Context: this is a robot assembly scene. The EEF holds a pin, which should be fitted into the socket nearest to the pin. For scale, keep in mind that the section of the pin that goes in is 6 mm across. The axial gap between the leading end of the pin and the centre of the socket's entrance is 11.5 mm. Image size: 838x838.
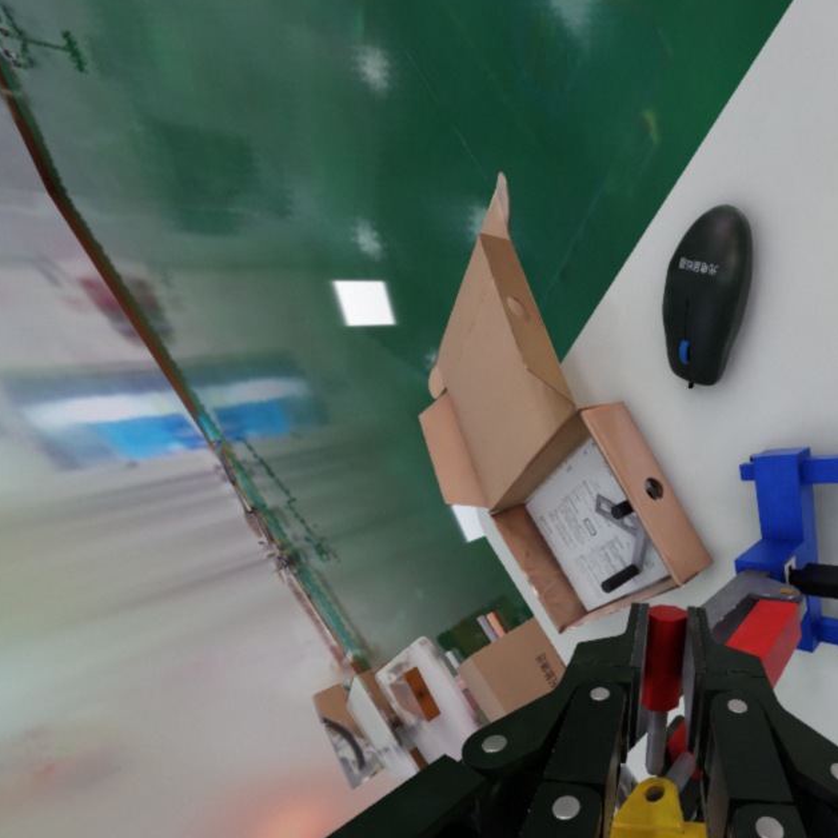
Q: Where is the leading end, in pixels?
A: (653, 770)
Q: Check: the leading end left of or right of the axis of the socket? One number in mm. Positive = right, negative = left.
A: +1.7
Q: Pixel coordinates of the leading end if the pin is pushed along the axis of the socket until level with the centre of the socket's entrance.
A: (659, 796)
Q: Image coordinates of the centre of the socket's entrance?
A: (653, 792)
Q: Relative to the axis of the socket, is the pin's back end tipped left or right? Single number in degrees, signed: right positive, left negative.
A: +15
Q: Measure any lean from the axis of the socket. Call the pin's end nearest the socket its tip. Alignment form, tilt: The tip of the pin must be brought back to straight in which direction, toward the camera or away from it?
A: The tip must be brought back 2° away from the camera.
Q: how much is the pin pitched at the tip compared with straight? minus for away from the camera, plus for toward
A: +2°
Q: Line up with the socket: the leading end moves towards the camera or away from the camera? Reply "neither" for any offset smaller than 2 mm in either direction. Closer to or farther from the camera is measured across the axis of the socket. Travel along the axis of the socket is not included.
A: Away
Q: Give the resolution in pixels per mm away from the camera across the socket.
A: 2.4
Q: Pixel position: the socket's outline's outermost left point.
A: (644, 795)
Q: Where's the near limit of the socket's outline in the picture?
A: (655, 800)
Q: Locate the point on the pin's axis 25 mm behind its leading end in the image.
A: (659, 704)
